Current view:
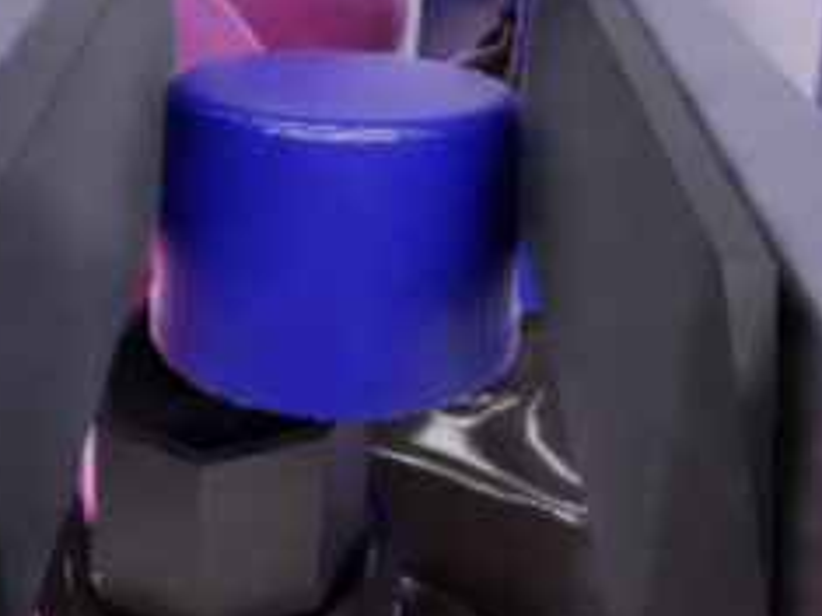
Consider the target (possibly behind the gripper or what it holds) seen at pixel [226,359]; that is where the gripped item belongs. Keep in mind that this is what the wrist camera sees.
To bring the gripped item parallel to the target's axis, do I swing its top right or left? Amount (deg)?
0°
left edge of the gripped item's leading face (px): [152, 315]
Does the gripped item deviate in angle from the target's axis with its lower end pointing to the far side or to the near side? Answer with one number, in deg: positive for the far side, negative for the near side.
-7
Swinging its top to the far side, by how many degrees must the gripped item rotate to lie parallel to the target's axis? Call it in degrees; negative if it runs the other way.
-7
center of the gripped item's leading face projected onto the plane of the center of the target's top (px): [332, 365]
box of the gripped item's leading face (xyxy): [151, 247, 517, 422]
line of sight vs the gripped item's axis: 64°
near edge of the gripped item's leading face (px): [343, 422]
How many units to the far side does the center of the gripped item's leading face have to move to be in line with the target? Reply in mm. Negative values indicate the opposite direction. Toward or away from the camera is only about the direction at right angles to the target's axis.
+1
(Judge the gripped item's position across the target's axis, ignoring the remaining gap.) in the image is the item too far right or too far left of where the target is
too far right
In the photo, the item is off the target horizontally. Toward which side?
The right side
